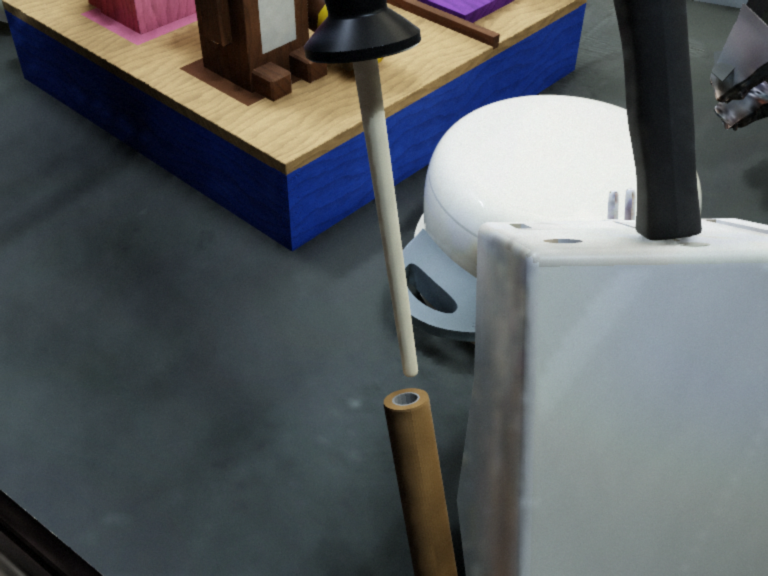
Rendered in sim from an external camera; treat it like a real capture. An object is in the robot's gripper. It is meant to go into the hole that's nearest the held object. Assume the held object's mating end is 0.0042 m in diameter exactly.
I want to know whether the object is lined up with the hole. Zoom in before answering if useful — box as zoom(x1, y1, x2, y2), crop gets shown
zoom(340, 260, 500, 420)
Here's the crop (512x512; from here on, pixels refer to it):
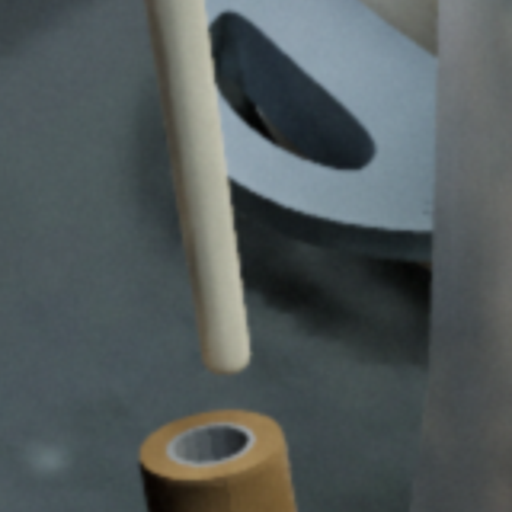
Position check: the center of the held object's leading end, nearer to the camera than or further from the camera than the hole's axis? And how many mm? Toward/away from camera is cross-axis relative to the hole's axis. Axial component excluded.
7.0 mm further
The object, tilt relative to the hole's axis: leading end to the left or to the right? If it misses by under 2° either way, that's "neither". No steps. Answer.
neither
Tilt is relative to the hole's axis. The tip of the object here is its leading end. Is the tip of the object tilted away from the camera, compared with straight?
Yes
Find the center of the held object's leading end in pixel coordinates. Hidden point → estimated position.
(228, 367)
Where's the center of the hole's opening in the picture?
(210, 444)
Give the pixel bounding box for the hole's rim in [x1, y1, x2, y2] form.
[173, 426, 248, 463]
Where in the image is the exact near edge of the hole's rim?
(213, 462)
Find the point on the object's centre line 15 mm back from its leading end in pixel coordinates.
(202, 193)
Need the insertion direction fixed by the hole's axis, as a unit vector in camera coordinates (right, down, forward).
[0.16, 0.93, 0.34]
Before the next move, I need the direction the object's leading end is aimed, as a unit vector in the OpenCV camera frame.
[0.14, 0.89, 0.43]
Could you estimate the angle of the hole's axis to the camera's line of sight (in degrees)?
63
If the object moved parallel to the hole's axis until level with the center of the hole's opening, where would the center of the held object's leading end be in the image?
(233, 398)
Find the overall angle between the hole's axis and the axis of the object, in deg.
6
